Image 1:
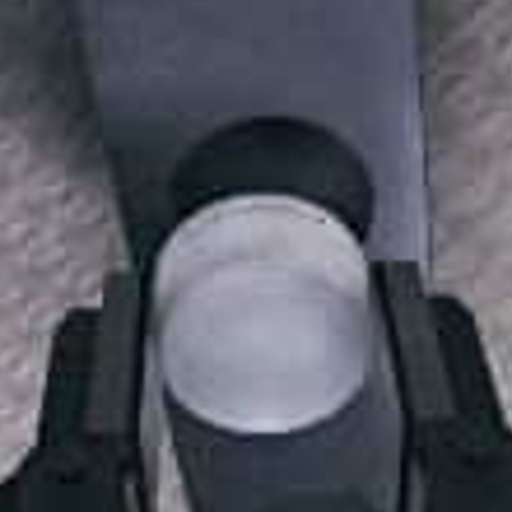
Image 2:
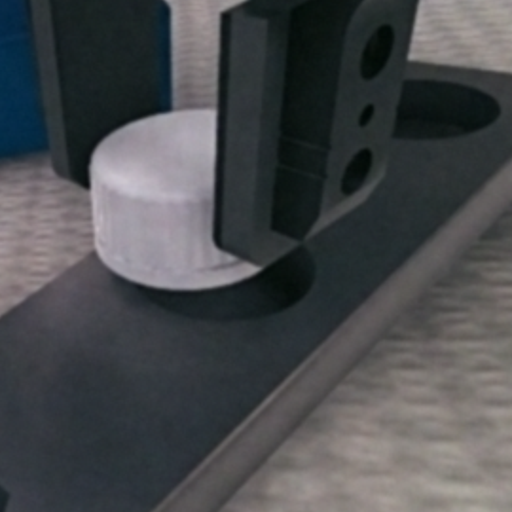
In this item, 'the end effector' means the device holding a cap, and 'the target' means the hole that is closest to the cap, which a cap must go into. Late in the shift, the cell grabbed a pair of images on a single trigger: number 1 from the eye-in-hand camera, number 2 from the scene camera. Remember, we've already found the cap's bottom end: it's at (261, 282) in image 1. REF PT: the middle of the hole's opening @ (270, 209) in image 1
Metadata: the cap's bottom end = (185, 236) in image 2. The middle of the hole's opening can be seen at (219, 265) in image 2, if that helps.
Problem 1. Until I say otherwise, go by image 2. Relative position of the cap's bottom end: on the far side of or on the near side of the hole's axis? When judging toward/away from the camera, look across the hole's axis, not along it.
Near side
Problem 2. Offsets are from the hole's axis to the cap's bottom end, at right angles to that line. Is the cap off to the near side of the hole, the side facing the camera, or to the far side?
near
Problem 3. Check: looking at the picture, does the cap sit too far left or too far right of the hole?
Too far left
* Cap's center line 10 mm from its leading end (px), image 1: (263, 321)
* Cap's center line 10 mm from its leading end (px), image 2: (184, 188)
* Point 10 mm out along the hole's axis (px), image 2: (220, 221)
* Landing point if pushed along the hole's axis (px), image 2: (185, 278)
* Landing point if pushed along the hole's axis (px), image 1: (258, 248)
